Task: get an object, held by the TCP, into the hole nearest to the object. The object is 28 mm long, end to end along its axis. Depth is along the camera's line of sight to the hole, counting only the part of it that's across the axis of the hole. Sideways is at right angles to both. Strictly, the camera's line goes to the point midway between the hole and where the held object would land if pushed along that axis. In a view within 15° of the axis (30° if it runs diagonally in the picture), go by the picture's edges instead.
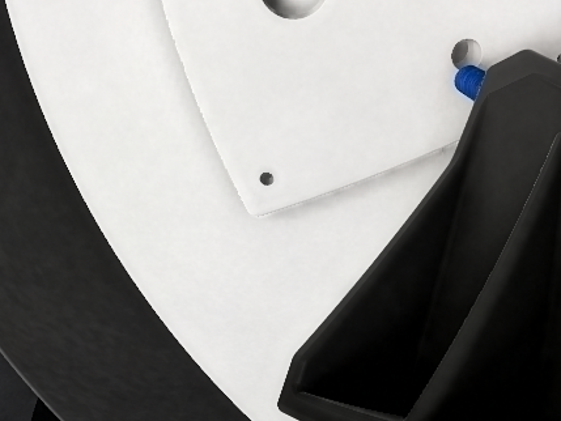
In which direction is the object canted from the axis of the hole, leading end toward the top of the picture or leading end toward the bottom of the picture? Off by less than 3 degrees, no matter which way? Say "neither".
neither
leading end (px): (467, 79)
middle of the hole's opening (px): (467, 55)
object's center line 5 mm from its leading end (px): (476, 83)
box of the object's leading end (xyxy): [453, 64, 481, 93]
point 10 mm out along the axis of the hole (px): (483, 62)
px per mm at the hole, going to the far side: 3.3
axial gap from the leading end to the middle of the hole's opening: 2.5 mm
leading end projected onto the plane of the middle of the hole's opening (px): (464, 76)
